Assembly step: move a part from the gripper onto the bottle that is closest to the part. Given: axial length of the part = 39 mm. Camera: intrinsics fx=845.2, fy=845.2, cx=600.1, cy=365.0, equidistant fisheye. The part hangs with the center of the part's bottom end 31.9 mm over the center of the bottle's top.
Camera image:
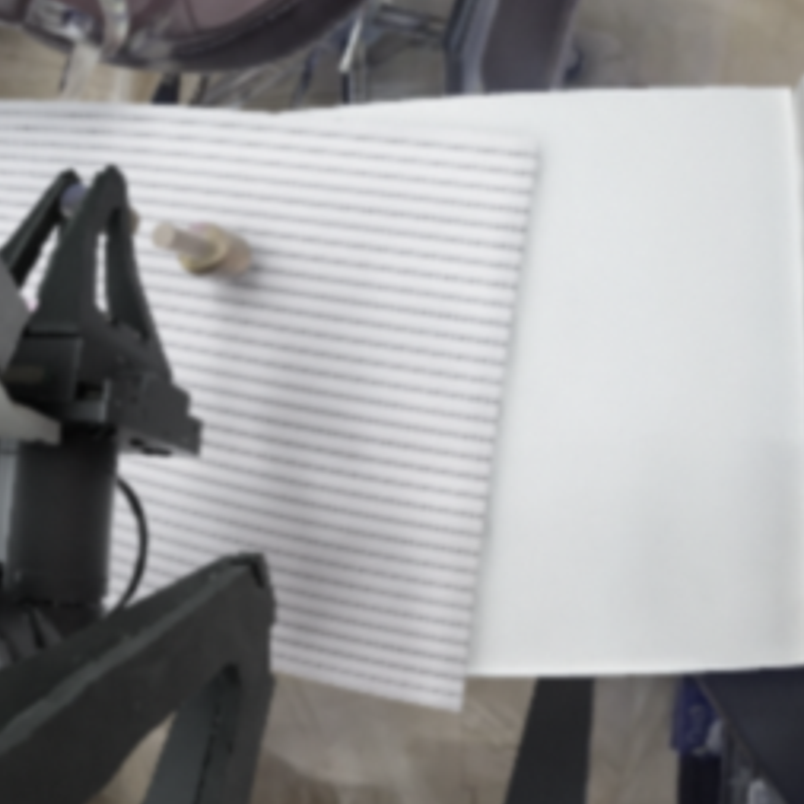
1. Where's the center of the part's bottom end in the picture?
(124, 224)
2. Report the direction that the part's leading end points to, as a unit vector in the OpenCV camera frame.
[-0.01, 0.08, 1.00]
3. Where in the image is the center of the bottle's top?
(162, 235)
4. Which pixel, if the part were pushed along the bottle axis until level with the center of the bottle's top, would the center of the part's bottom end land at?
(162, 236)
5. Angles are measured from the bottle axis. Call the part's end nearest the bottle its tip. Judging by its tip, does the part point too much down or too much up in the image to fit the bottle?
down
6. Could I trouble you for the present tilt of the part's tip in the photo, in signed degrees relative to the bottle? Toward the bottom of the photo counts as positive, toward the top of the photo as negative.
+4°
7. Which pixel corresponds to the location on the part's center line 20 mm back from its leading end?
(99, 212)
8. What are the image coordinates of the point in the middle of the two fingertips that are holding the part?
(93, 177)
